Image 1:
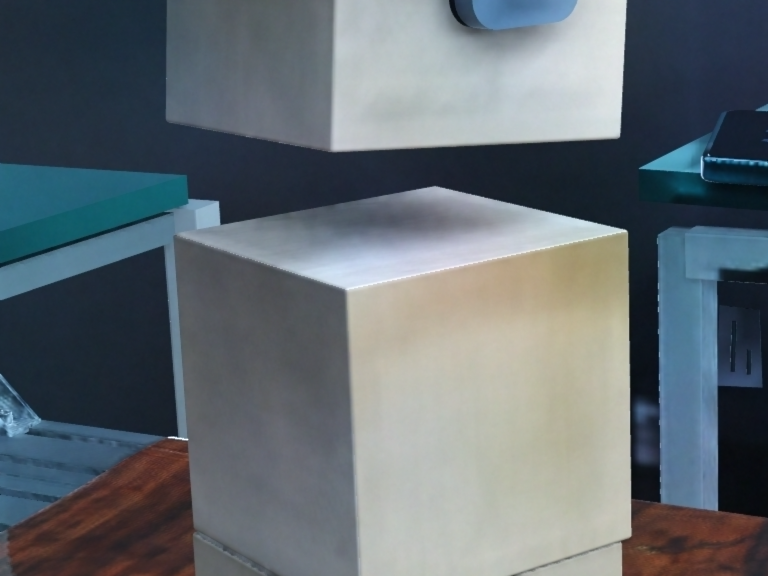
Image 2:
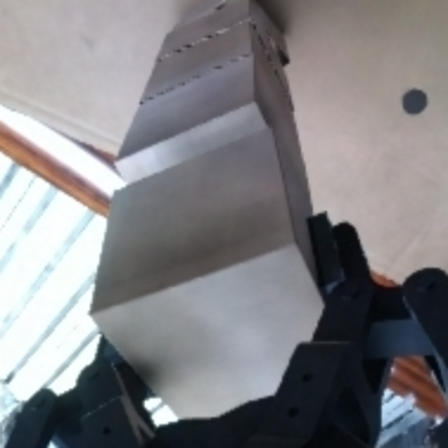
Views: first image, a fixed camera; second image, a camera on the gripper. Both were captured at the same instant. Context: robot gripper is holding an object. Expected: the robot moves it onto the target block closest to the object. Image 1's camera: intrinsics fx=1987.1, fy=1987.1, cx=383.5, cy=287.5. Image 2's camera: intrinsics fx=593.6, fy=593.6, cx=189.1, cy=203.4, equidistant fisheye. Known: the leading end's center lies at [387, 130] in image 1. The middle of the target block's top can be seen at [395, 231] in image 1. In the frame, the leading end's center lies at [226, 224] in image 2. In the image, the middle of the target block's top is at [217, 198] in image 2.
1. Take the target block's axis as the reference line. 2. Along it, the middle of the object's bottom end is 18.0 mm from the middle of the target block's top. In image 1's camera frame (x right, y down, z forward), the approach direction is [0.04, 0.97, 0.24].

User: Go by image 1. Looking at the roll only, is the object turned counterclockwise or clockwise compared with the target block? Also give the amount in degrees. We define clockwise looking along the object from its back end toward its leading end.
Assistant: 1 degree clockwise
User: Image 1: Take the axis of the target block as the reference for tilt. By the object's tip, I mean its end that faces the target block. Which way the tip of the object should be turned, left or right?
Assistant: It should be turned to the right.
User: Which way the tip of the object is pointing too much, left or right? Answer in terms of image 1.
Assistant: It points too much to the left.
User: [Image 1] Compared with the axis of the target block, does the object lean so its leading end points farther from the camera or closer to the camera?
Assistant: Closer
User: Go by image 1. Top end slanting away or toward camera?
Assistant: away
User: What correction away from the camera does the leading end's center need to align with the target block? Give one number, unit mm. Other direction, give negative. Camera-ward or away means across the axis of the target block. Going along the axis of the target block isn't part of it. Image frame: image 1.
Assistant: -4
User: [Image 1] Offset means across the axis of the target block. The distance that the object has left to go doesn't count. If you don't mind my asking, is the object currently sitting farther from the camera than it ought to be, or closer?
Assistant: farther
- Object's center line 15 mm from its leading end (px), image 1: [389, 47]
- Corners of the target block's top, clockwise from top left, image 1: [169, 233], [436, 184], [631, 230], [345, 289]
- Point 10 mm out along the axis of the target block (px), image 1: [393, 177]
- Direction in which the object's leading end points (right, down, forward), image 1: [-0.02, 0.99, 0.17]
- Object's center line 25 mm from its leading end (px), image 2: [229, 271]
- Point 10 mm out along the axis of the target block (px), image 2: [216, 212]
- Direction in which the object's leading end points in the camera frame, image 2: [0.01, -0.58, 0.81]
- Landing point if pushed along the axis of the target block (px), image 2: [227, 198]
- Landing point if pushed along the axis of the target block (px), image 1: [392, 227]
